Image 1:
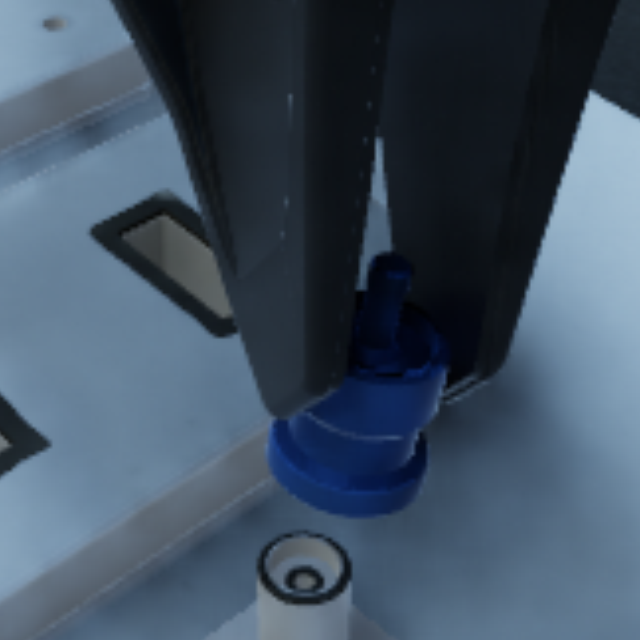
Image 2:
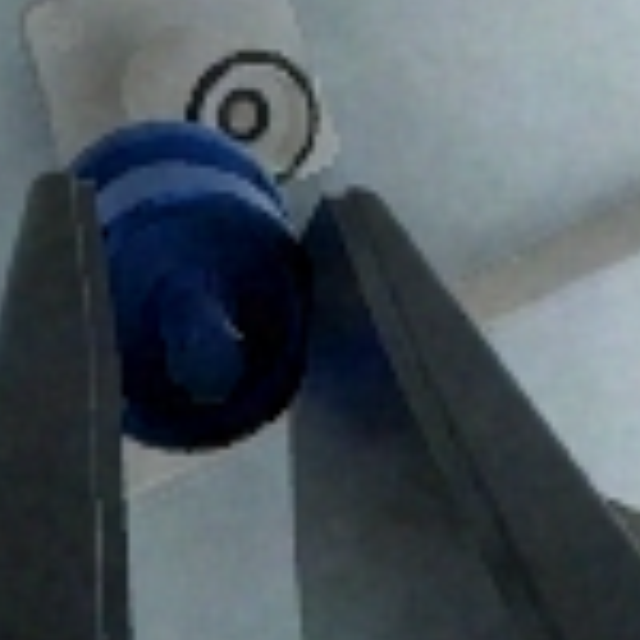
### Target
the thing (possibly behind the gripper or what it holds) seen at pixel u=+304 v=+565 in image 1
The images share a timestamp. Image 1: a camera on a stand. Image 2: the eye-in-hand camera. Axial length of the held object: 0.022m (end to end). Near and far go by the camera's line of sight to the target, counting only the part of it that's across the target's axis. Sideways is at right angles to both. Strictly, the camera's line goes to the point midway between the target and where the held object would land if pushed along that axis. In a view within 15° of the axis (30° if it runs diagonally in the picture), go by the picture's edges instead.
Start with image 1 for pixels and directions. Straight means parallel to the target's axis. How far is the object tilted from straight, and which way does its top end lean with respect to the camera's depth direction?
7 degrees, top end away from the camera
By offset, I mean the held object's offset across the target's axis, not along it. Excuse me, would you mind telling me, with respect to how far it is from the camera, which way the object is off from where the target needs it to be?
Too far from the camera
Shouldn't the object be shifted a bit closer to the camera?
Yes
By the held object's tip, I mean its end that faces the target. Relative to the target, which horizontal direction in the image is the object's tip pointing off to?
Left
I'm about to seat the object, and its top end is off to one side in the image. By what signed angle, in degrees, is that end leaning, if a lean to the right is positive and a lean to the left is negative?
7°
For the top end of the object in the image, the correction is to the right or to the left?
left
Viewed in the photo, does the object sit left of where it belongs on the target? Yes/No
No
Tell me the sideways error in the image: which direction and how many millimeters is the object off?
Right, 3.3 mm
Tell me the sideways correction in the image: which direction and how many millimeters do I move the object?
Left, 3.3 mm
